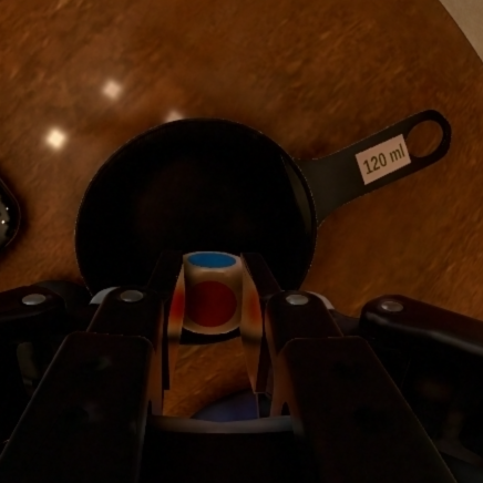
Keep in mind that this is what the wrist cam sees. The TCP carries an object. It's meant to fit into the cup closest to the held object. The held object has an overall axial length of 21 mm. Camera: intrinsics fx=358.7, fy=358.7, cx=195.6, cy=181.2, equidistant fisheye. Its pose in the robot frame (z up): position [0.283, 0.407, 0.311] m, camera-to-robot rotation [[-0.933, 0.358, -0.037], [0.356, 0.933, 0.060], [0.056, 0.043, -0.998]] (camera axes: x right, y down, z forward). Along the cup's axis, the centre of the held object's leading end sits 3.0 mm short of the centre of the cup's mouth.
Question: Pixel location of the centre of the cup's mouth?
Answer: (197, 239)
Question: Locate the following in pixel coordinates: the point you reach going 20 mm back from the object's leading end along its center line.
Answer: (210, 303)
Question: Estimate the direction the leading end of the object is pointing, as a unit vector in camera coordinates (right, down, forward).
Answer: [0.04, -0.09, 1.00]
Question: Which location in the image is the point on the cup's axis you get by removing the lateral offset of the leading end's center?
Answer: (197, 241)
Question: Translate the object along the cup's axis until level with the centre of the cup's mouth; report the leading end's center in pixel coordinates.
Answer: (209, 276)
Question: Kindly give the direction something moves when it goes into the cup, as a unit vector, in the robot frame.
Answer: [0.00, 0.00, -1.00]
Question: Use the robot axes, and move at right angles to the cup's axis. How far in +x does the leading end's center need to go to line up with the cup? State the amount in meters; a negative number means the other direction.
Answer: -0.0008
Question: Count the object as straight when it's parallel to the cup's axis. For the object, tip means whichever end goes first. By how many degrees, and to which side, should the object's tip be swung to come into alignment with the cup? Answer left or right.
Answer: 6 degrees, left
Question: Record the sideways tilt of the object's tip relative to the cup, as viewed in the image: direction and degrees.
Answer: Right, 6°
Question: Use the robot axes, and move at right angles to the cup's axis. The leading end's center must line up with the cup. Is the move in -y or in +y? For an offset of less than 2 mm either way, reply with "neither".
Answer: -y
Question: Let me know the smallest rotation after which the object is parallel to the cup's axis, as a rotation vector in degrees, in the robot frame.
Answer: [1, -6, 0]
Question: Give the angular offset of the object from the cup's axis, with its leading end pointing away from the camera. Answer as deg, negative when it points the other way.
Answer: -1
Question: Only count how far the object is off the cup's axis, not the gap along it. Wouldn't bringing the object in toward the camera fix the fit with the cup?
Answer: Yes
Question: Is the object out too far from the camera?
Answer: Yes
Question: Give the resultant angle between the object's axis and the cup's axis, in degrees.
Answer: 6 degrees
